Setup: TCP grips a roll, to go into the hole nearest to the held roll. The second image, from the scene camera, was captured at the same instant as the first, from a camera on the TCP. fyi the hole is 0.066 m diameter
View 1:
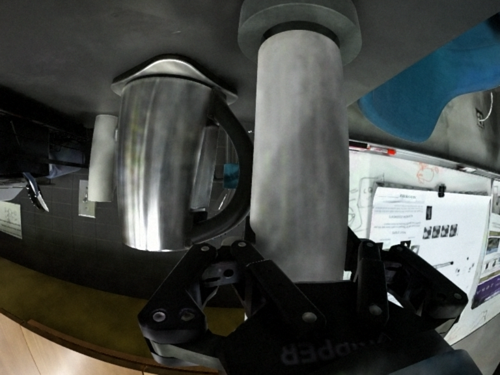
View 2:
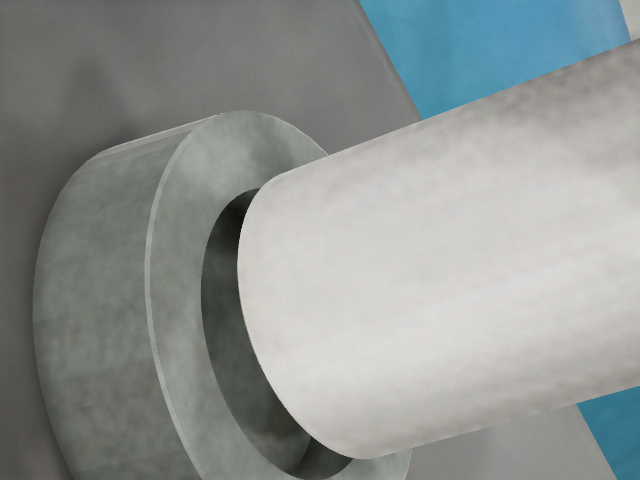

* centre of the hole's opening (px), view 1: (299, 45)
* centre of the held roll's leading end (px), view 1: (299, 56)
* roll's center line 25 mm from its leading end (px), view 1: (300, 82)
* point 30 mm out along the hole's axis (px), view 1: (300, 76)
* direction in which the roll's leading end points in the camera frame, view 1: [0.05, -1.00, 0.08]
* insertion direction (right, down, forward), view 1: [0.06, -1.00, 0.00]
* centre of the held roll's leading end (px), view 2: (331, 314)
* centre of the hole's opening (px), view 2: (292, 333)
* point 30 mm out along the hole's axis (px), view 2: (405, 305)
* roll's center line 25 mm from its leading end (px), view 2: (424, 283)
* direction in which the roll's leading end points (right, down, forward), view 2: [-0.78, 0.28, 0.56]
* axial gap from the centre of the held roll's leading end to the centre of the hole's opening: 13.3 mm
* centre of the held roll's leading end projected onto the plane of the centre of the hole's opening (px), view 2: (282, 326)
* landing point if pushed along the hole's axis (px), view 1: (298, 43)
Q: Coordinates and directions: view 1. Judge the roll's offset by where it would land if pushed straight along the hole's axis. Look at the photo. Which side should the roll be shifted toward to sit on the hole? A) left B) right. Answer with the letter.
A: B
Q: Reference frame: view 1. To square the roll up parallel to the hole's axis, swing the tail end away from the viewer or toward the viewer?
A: away
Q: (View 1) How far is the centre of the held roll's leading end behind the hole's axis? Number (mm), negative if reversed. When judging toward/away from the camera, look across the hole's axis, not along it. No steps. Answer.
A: -3.5
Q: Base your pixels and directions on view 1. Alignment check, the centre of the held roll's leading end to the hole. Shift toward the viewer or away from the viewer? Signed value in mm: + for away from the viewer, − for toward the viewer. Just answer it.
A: +3.5
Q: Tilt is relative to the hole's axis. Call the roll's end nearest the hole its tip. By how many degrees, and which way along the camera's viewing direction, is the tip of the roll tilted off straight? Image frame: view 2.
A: 2° away from the camera
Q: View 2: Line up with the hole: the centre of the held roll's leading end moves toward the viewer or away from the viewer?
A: away
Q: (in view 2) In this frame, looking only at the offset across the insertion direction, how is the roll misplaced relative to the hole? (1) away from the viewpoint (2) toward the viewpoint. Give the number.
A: 2
